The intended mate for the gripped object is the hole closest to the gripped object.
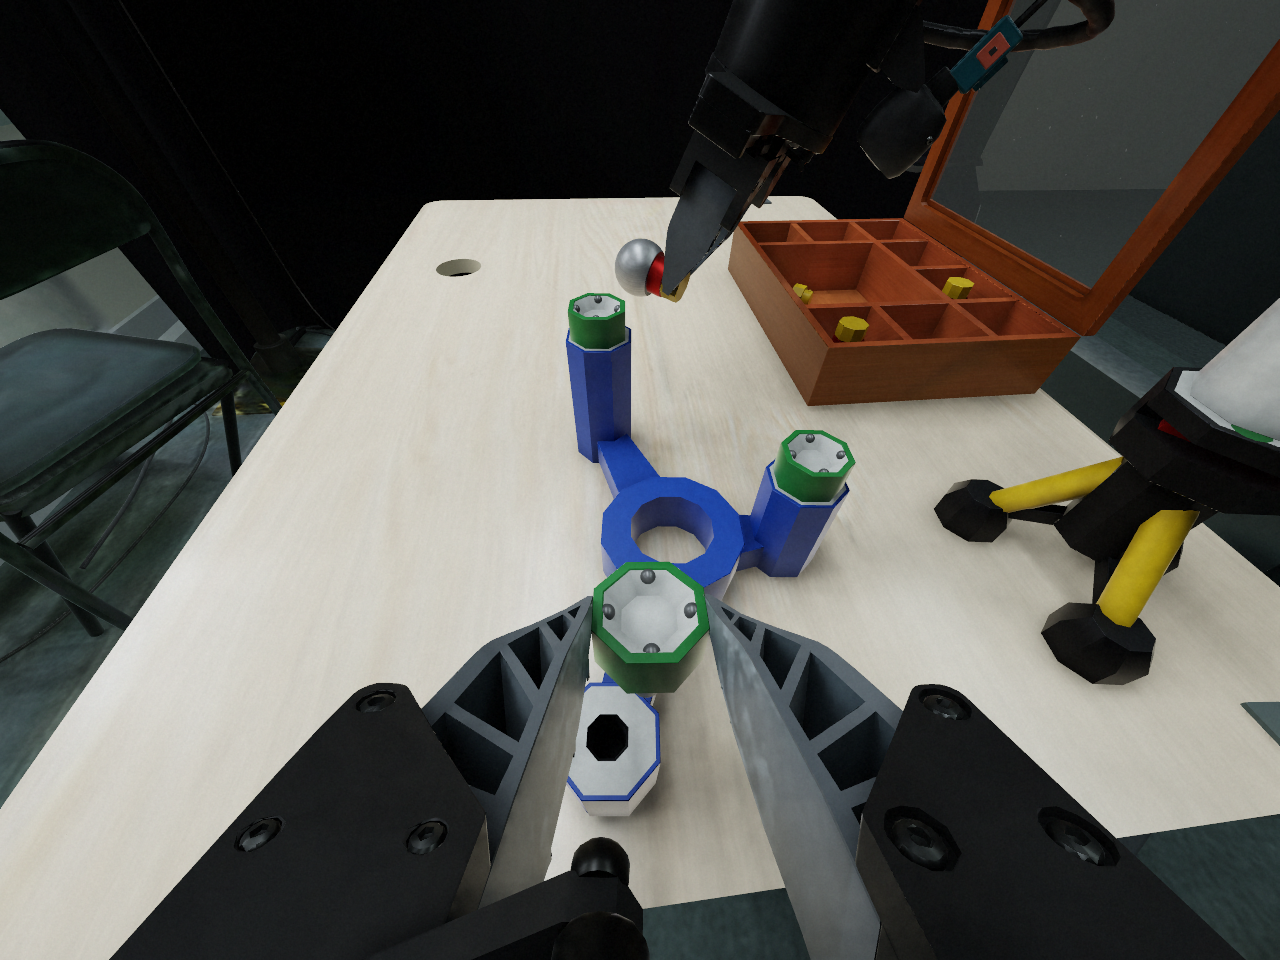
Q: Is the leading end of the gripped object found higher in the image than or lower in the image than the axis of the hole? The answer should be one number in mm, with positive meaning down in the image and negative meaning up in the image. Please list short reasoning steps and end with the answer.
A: Bottom at (646, 682), hole at (607, 737)
Gap along the axis ≈ 19.5 mm
Pushed straight in, it lands at (644, 701)
Its miss has a component of 35.8 px up in the image
Scale that way ≈ 3.12 px/mm
Offset = 35.8 / 3.12 = 11.5 mm
Answer: -11.5

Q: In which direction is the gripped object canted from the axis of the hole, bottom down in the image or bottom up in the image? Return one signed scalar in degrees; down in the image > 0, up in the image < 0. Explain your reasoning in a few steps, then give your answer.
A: Bottom at (646, 682)
30 mm back along its center line: (648, 636)
If it were straight, that would be at (648, 646)
The difference has a component of 9.9 px up in the image
At about 3.48 px/mm, that's 9.9 / 3.48 = 2.8 mm
Its rear end leans asin(2.8 / 30) = 5° that way, so its bottom points down in the image
Answer: 5

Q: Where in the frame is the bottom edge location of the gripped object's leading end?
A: (646, 699)

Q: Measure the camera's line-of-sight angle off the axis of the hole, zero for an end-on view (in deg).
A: 13

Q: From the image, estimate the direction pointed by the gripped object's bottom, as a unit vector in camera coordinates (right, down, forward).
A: [-0.01, 0.74, 0.67]

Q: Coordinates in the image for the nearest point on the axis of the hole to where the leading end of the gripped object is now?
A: (605, 721)

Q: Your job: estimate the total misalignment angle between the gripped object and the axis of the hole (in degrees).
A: 5
